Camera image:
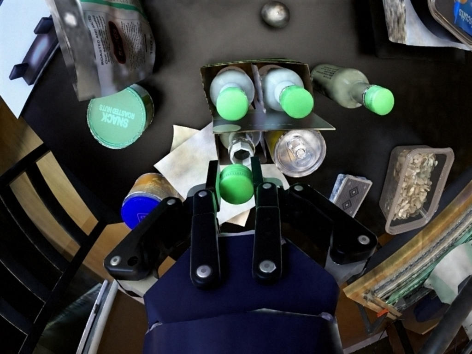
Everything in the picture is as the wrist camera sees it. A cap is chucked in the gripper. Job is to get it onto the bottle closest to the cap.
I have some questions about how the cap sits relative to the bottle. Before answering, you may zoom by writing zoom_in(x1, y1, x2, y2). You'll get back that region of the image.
zoom_in(180, 130, 280, 230)
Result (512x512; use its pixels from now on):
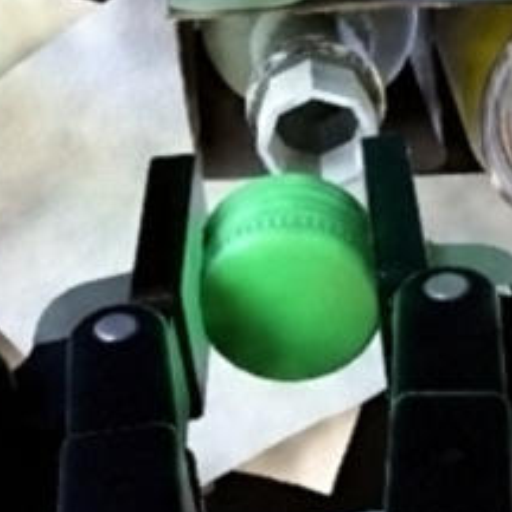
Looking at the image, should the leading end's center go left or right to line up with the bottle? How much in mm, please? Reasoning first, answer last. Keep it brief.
Leading end at [289, 247], bottle at [318, 143]
Gap along the axis ≈ 35.0 mm
Pushed straight on, it lands at [287, 144]
Its miss has a component of 31.4 px left
Scale that way ≈ 5.88 px/mm
Offset = 31.4 / 5.88 = 5.3 mm
=> 5.3 mm right
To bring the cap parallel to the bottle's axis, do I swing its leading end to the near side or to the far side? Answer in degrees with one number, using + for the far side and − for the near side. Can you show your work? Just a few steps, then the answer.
Leading end at [289, 247]
10 mm back along its center line: [290, 283]
If it were straight, that would be at [290, 283]
The difference has a component of 0.5 px to the far side
At about 6.15 px/mm, that's 0.5 / 6.15 = 0.1 mm
Its rear end leans asin(0.1 / 10) = 1° that way, so its leading end points to the near side
=> 1
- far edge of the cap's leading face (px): [293, 319]
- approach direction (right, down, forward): [-0.01, -0.50, 0.87]
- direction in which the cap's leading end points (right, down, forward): [-0.01, -0.50, 0.87]
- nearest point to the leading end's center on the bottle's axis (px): [326, 245]
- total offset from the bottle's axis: 5.3 mm
